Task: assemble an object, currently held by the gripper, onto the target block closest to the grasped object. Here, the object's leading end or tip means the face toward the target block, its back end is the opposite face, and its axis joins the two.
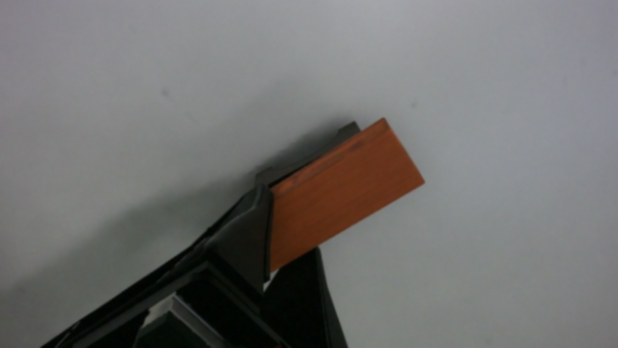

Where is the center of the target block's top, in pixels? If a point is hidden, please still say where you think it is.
(321, 190)

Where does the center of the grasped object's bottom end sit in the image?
(314, 195)

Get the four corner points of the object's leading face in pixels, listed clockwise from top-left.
(215, 222), (383, 115), (417, 167), (255, 264)

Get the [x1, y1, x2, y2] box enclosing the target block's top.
[249, 132, 391, 244]

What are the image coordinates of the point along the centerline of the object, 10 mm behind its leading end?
(315, 207)

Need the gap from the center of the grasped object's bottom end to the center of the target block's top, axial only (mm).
12.1

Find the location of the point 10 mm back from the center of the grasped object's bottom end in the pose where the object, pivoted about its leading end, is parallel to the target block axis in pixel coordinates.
(315, 204)

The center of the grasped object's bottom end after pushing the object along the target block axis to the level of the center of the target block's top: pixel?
(313, 186)

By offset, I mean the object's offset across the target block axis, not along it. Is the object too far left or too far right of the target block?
left

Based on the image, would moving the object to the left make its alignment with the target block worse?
Yes

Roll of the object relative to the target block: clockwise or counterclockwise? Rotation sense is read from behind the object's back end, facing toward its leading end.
counterclockwise

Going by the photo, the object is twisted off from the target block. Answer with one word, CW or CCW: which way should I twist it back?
CW

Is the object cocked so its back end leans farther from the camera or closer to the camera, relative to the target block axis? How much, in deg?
8.9° farther

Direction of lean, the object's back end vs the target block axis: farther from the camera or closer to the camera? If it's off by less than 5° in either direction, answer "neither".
farther

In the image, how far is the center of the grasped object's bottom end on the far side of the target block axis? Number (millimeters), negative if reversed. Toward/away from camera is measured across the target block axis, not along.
-2.6

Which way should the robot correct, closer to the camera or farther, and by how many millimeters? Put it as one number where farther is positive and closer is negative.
+2.6 mm

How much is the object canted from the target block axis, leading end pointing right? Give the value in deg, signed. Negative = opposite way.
1.3
